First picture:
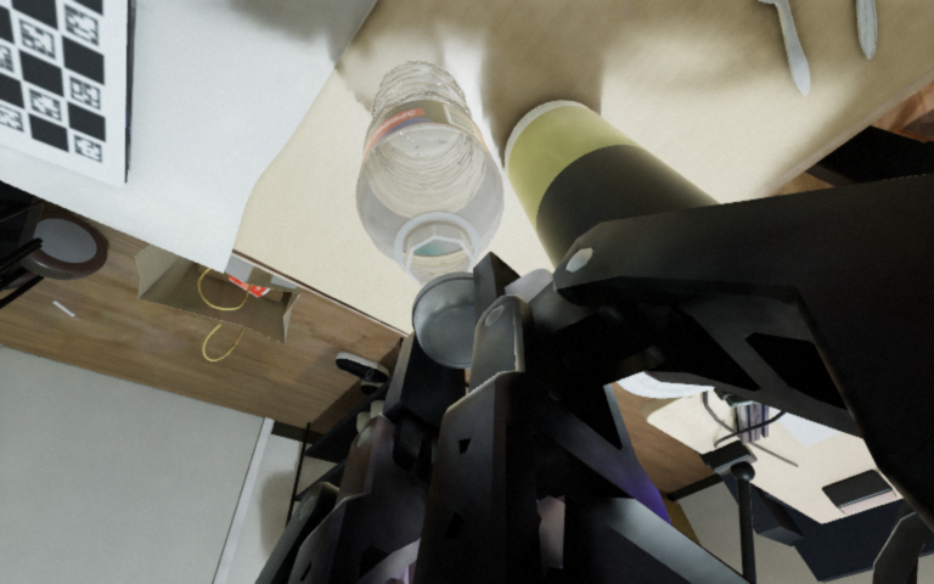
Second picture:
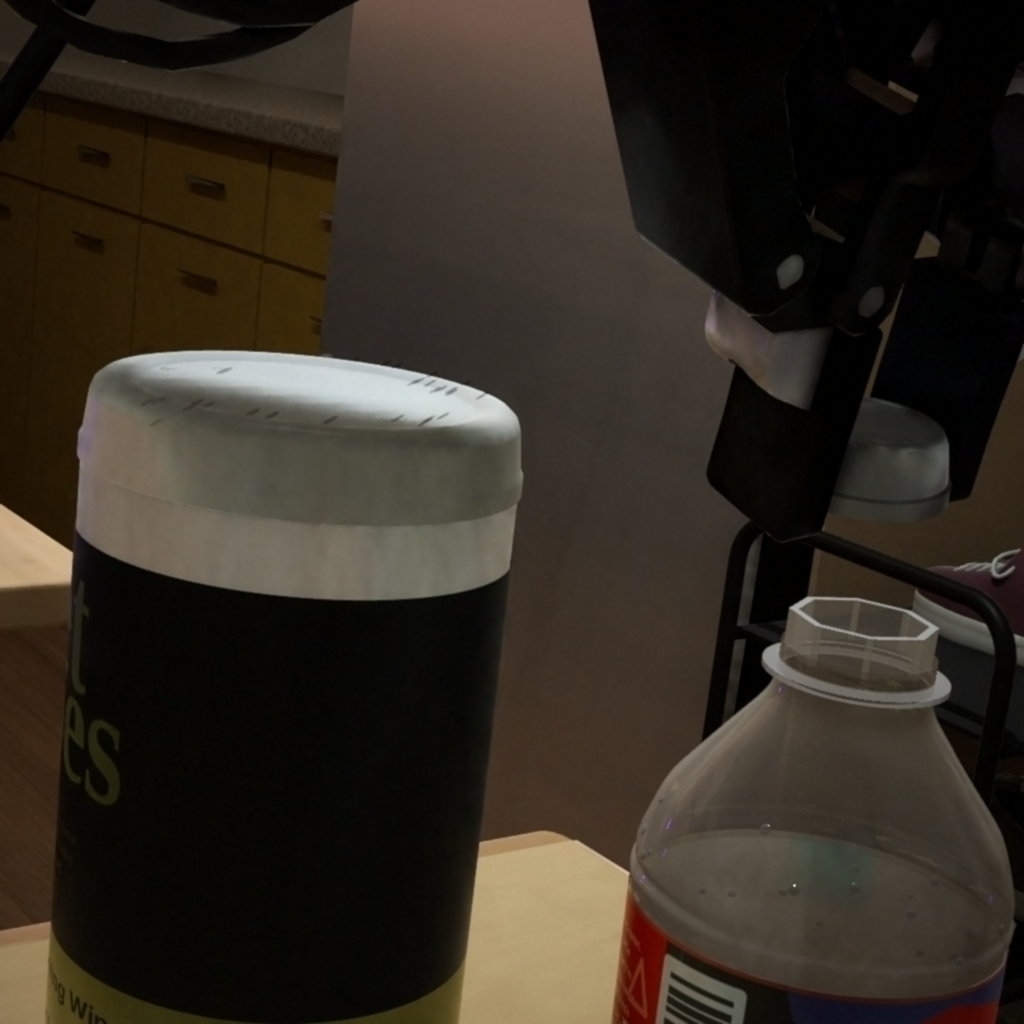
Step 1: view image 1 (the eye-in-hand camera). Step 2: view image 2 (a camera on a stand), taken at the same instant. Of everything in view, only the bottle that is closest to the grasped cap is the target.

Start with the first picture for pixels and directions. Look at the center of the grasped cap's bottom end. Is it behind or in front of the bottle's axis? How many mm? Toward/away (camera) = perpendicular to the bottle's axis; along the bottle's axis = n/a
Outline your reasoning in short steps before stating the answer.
The first picture: leading end at (460, 313), bottle at (440, 265)
The second picture: leading end at (857, 485), bottle at (864, 617)
Let g be the gap along the axis, d the offset away from the first picture's camera, and s the offset to the right in the first picture
s ≈ 4.2 mm
In the first picture it looks 15.6 mm out along the axis: 0.6 g + 0.8 d - 0.02 s = 15.6
In the second picture it looks 21.2 mm out along the axis: 0.97 g + 0.26 d - 0.03 s = 21.2
Solving: g = 20.9 mm, d = 3.9 mm
Final answer: behind, 3.9 mm
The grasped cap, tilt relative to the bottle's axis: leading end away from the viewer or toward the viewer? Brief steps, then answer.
If it were straight, the grasped cap would be seen about 45° from end-on
It's seen about 34° from end-on
Its tail end leans 45 - 34 = 11° toward the viewer, so its leading end points away from the viewer
Final answer: away
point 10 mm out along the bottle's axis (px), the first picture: (442, 283)
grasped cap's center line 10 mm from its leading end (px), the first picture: (463, 333)
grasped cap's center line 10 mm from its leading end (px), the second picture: (867, 429)
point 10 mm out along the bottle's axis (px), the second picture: (873, 559)
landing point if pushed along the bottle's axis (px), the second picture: (837, 607)
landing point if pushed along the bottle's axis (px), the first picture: (453, 272)
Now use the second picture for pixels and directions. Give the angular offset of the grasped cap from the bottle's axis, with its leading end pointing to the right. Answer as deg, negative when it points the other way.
-1
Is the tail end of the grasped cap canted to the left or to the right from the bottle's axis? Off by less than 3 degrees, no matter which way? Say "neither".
neither
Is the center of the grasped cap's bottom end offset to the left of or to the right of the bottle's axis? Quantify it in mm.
left, 4.6 mm
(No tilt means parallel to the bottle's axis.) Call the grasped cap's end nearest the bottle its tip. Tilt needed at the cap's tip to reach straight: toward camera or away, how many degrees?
Toward, 10°
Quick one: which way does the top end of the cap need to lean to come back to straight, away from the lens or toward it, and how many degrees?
Away from the lens, 10°
